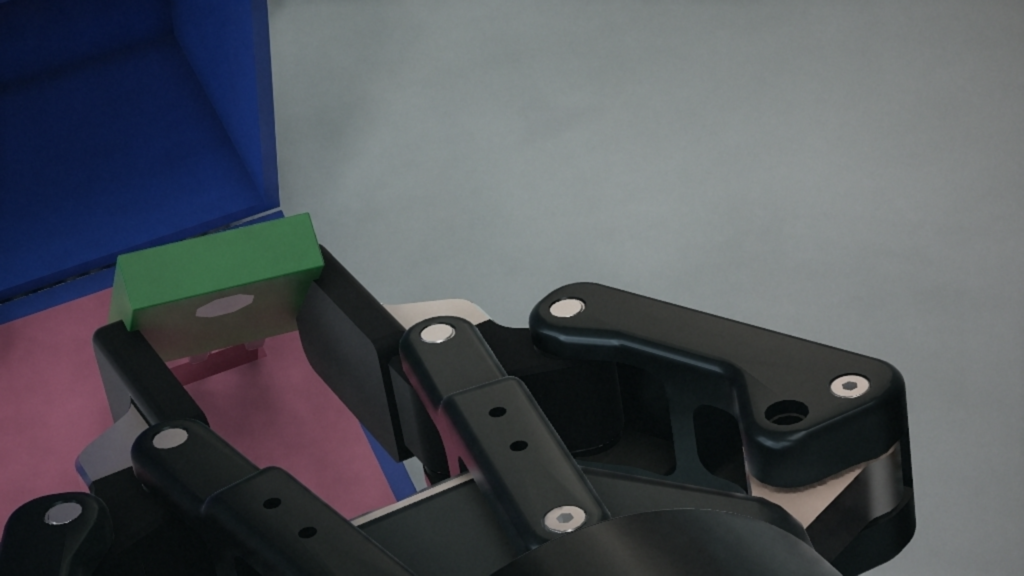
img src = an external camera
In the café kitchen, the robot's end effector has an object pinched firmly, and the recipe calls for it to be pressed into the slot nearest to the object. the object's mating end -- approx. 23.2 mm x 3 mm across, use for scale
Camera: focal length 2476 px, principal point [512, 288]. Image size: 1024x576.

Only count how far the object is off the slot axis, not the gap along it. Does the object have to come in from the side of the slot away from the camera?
Yes
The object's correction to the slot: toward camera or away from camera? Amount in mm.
Toward camera, 2 mm.
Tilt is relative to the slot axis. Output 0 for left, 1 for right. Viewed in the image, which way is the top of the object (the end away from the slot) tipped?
1
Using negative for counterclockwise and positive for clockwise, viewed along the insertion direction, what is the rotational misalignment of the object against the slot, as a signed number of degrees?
+6°
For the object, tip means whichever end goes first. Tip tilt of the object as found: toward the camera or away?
As found, the tip is tilted 12° away from the camera.
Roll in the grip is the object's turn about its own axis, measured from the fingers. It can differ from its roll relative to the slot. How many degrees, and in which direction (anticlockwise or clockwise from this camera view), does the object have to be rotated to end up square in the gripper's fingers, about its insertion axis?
8°, anticlockwise
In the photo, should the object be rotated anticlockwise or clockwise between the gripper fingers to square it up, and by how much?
It should be rotated 8° anticlockwise between the fingers.
